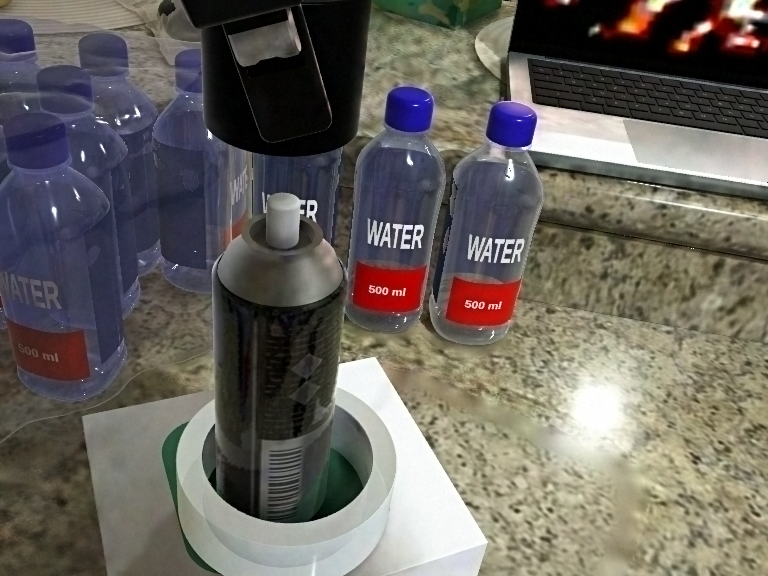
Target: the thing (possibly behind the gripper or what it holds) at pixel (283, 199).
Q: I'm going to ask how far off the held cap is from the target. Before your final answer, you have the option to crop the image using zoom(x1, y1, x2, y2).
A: zoom(160, 30, 420, 290)
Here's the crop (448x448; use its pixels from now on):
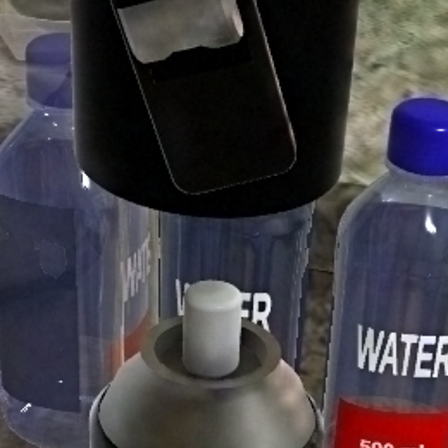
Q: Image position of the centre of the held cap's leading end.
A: (210, 154)
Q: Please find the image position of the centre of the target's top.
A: (213, 292)
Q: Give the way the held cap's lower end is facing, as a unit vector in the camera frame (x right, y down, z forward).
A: [-0.12, 0.78, 0.61]
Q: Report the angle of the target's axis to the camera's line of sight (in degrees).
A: 60.2 degrees
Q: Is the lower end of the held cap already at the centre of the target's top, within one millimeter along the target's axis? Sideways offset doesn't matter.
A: no
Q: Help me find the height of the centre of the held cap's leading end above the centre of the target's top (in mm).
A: 30.0 mm
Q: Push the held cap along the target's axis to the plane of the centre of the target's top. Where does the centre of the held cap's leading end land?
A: (205, 289)
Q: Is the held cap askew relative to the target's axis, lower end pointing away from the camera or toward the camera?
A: away
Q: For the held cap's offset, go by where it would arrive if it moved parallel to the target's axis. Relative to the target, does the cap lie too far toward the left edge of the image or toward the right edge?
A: It lies too far toward the left edge.
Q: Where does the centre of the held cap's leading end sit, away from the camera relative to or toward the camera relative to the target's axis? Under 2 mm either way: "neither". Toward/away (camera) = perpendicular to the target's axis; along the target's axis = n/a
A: neither
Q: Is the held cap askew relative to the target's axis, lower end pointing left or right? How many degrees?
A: left, 0.1 degrees
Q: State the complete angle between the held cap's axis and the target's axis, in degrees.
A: 1.9 degrees
